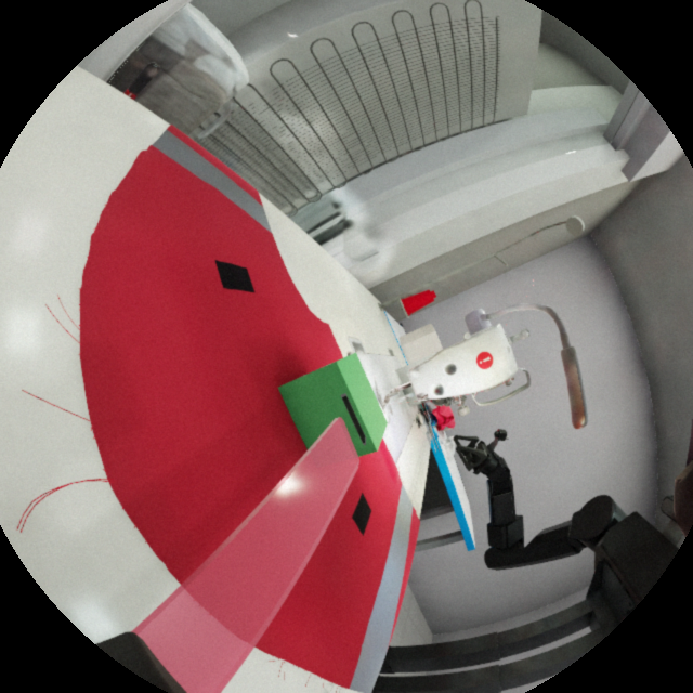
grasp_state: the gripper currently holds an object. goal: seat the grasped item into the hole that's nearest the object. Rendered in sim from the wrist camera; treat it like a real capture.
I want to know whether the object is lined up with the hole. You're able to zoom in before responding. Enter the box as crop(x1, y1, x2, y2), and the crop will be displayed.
crop(170, 330, 500, 660)
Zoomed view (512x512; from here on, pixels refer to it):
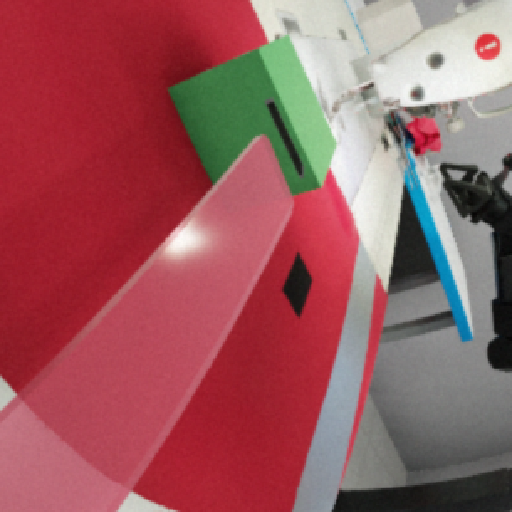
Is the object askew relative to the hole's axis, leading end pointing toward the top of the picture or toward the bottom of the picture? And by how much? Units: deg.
5 degrees up
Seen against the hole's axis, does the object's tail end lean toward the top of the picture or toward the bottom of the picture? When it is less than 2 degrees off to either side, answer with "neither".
Down
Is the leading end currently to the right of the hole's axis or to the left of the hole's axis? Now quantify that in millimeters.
4.1 mm right
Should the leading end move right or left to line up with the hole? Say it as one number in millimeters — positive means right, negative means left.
-4.1
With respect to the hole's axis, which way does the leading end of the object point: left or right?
Right
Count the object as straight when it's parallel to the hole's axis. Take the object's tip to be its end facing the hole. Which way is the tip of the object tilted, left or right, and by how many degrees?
Right, 2 degrees
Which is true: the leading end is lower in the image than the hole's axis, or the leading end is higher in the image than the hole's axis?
Lower
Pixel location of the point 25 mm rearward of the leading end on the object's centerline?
(256, 208)
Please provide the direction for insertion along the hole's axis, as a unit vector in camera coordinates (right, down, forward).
[0.27, -0.09, 0.96]
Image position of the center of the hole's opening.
(286, 139)
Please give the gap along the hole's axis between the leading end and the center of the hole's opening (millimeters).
28.5
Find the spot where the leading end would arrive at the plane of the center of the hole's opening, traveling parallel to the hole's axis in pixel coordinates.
(295, 145)
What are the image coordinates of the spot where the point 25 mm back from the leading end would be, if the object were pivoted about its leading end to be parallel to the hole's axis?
(258, 203)
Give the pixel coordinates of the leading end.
(278, 172)
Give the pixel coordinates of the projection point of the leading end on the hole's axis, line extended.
(268, 165)
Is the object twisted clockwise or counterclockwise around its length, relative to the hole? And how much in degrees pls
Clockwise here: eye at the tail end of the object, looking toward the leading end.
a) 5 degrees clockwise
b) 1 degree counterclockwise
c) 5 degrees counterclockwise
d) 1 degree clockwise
a
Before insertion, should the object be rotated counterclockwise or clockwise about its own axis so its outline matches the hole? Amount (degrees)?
5 degrees counterclockwise
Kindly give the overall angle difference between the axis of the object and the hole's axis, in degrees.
5
